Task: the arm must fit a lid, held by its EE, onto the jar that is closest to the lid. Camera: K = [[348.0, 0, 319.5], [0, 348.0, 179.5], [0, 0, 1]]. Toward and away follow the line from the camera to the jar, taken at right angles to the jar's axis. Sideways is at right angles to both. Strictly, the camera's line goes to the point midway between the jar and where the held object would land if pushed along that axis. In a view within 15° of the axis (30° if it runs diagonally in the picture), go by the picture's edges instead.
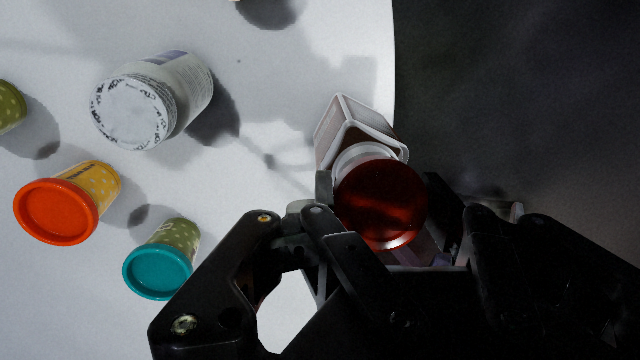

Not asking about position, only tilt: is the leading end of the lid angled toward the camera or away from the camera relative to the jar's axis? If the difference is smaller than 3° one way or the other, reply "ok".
Away
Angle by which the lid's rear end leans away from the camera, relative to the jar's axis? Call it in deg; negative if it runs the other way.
-14.4
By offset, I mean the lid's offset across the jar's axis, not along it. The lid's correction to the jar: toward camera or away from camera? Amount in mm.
Toward camera, 2.2 mm.
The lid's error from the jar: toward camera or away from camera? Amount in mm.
Away from camera, 2.2 mm.
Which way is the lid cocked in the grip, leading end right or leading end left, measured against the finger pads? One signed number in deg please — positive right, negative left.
0.0
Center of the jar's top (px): (370, 186)
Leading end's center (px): (375, 200)
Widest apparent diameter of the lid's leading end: 91 px
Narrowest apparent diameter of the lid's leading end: 86 px
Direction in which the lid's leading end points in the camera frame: [-0.04, -0.18, 0.98]
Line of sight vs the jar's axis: 28.8°
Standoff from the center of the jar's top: 10.7 mm
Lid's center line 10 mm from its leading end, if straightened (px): (379, 210)
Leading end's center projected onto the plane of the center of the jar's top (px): (371, 190)
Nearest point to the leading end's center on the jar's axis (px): (374, 196)
